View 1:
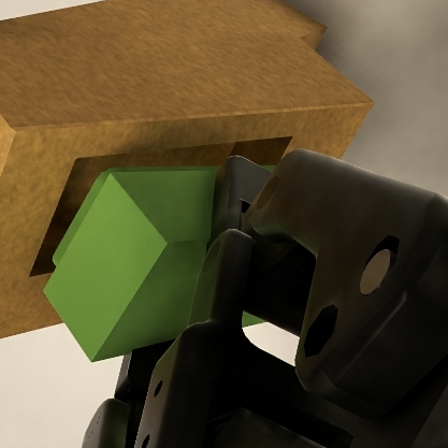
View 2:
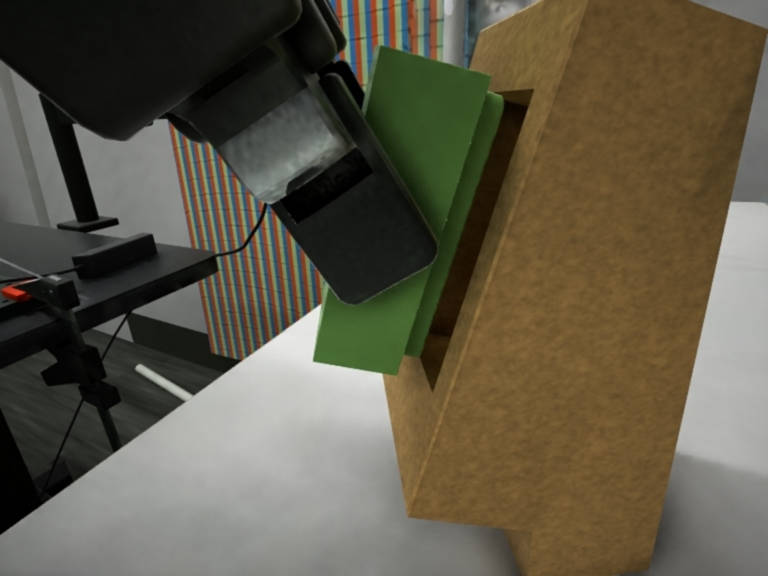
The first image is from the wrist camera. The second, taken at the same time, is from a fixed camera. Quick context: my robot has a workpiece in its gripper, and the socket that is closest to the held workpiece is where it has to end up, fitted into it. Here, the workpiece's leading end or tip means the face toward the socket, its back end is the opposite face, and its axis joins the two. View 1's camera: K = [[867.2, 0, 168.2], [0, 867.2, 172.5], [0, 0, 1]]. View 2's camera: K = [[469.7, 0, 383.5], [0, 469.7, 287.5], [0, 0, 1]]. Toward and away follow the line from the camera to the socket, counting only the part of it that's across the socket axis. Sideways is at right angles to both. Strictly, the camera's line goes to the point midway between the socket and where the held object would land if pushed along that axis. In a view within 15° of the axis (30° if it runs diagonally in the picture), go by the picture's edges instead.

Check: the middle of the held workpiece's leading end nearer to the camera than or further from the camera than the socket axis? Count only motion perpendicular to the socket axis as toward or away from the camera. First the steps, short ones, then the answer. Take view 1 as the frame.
View 1: leading end at (173, 210), socket at (169, 202)
View 2: leading end at (446, 226), socket at (457, 237)
Let g be the gap along the axis, d the offset away from view 1's camera, and s the offset to the right in view 1
s ≈ -0.5 mm
In view 1 it looks 1.9 mm out along the axis: 0.86 g + 0.52 d = 1.9
In view 2 it looks -1.9 mm across the axis (down is positive): 0.63 d + 0.78 s = -1.9
Solving: g = 3.7 mm, d = -2.4 mm
=> Nearer
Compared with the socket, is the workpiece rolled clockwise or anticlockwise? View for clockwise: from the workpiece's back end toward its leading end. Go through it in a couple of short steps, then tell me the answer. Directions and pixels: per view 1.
Across its leading end, its midline runs from (146, 252) to (201, 164)
Matched to the socket, that would run from (151, 251) to (196, 165)
So it's rolled about 7° clockwise
=> Clockwise
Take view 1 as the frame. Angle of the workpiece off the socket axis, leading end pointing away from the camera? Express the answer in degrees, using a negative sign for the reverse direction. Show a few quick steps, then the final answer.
If it were straight, the workpiece would be seen about 59° from end-on
It's seen about 61° from end-on
Its back end leans 61 - 59 = 2° further from the camera, so its leading end points nearer to the camera
=> -2
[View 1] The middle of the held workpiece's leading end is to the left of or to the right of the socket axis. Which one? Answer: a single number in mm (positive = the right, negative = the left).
-0.5
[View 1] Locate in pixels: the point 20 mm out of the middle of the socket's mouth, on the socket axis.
(221, 262)
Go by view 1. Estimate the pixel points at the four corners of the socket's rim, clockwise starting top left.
(75, 158), (293, 136), (238, 234), (28, 277)
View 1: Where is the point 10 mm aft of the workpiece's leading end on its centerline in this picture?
(198, 240)
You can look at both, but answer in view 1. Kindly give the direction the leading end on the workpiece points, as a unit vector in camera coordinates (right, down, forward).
[-0.56, -0.65, 0.51]
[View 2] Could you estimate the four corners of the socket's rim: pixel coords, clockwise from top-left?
(481, 93), (534, 88), (432, 394), (410, 329)
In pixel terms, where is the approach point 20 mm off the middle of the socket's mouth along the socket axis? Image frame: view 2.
(374, 218)
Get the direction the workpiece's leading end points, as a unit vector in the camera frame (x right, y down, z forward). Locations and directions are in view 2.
[0.97, 0.19, 0.15]
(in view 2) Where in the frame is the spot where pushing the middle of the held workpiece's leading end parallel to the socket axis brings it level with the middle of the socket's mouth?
(461, 229)
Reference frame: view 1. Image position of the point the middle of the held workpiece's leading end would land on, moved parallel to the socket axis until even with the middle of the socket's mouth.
(164, 199)
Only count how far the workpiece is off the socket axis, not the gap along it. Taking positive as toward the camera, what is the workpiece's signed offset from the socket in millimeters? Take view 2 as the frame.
+1.5 mm
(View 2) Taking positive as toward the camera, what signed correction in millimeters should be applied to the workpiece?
-1.5 mm
